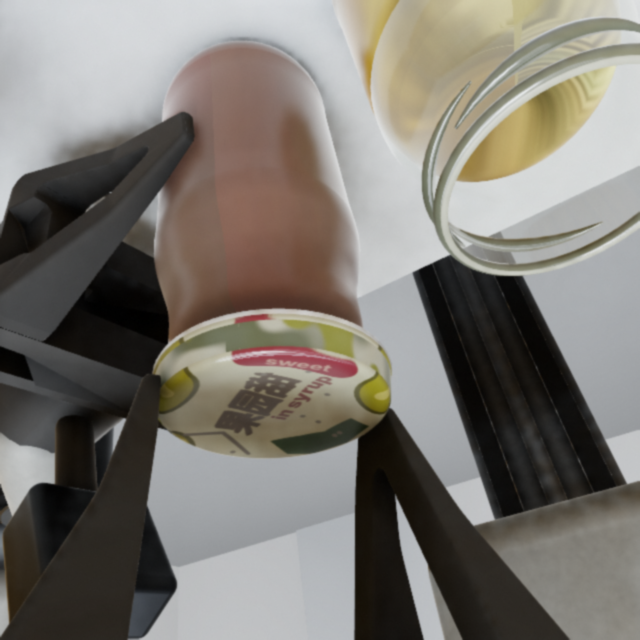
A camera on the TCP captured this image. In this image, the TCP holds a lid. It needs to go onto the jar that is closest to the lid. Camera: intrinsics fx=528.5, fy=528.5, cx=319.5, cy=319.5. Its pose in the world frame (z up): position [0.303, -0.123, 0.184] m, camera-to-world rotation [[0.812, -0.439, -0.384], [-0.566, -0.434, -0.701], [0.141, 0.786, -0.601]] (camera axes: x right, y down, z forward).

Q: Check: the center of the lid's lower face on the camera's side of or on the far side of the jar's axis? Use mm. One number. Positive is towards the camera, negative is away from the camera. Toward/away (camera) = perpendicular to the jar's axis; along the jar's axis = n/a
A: 6
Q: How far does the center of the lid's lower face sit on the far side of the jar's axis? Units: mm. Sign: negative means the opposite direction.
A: -6
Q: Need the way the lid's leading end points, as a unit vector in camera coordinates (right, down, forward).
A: [-0.07, -0.80, 0.60]
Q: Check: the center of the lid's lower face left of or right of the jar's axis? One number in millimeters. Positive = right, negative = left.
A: 1
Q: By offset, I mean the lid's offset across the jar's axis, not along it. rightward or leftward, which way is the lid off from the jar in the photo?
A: rightward
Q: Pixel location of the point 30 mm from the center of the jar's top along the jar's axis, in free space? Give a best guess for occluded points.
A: (280, 462)
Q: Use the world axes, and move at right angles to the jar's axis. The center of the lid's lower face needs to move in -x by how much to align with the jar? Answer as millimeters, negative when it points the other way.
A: 4
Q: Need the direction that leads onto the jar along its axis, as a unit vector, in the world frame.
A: [0.00, 0.00, -1.00]
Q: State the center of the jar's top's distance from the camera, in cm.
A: 14.4 cm
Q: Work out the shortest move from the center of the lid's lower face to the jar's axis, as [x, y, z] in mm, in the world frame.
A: [-3.9, -4.2, 0.0]
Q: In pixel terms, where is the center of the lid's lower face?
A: (274, 379)
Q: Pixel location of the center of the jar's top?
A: (269, 357)
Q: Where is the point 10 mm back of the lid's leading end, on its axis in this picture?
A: (275, 415)
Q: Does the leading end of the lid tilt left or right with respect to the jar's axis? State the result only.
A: right
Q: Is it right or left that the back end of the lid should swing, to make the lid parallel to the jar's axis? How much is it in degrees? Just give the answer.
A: 4° right
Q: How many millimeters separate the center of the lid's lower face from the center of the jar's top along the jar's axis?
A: 10 mm
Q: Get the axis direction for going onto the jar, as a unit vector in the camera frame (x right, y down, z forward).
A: [-0.14, -0.79, 0.60]
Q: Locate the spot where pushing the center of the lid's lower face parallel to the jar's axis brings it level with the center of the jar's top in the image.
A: (271, 345)
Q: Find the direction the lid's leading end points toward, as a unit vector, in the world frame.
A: [0.06, -0.03, -1.00]
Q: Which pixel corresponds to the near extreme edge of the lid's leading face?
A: (267, 306)
